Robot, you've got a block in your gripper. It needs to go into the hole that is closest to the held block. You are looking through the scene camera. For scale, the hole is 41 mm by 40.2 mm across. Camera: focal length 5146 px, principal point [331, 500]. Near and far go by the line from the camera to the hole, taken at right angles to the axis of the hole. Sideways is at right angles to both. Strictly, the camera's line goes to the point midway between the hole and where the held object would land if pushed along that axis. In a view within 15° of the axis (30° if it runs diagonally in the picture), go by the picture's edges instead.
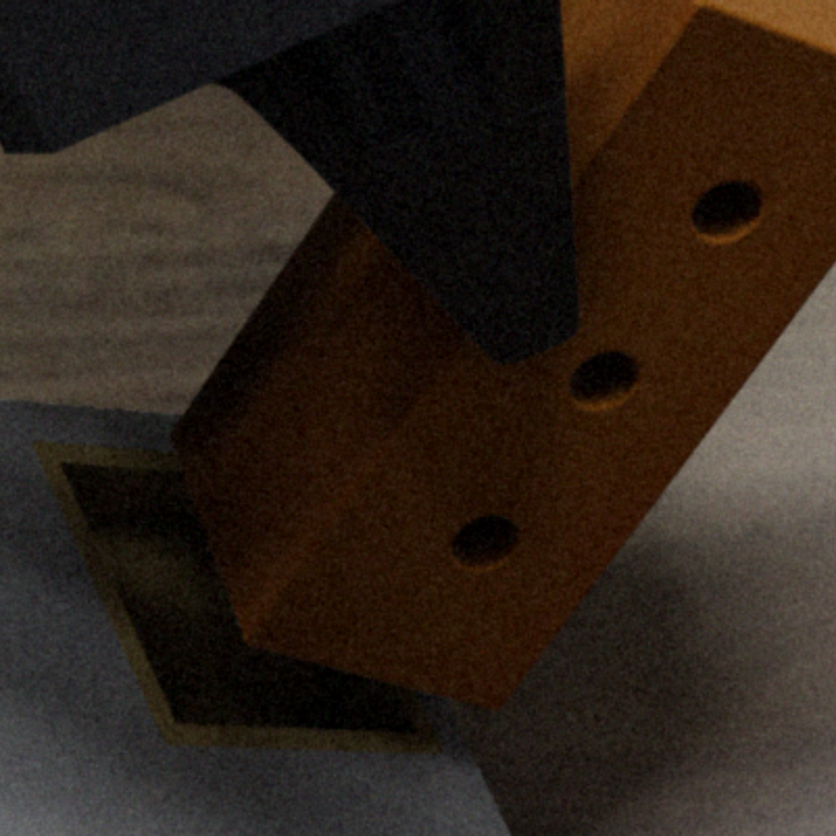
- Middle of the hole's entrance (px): [238, 598]
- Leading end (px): [331, 574]
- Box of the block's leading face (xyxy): [165, 435, 499, 714]
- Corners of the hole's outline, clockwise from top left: [59, 462], [296, 481], [416, 732], [176, 723]
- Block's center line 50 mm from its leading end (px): [537, 285]
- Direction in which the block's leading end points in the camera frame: [-0.51, 0.72, 0.48]
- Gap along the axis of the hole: 7.7 mm
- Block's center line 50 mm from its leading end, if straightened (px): [557, 326]
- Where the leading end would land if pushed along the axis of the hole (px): [298, 610]
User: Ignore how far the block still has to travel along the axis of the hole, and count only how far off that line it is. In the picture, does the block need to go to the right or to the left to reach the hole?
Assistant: It needs to go to the left.
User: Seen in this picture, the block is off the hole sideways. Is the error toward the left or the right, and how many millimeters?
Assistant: Toward the right, 6.8 mm
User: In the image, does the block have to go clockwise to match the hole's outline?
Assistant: No.
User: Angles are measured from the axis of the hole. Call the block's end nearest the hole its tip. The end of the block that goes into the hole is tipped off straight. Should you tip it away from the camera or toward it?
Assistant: away
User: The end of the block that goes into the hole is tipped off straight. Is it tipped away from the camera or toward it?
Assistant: toward
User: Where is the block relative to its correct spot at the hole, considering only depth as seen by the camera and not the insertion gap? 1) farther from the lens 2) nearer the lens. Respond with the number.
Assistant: 1
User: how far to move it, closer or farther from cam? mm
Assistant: closer, 6.8 mm
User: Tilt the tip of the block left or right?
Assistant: Left
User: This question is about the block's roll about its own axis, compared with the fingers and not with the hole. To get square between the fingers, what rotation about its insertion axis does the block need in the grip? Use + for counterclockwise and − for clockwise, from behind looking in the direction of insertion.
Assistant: -19°
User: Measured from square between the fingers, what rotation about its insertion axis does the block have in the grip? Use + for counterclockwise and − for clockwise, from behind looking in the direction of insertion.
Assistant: 19°
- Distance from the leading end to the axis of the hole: 9.6 mm
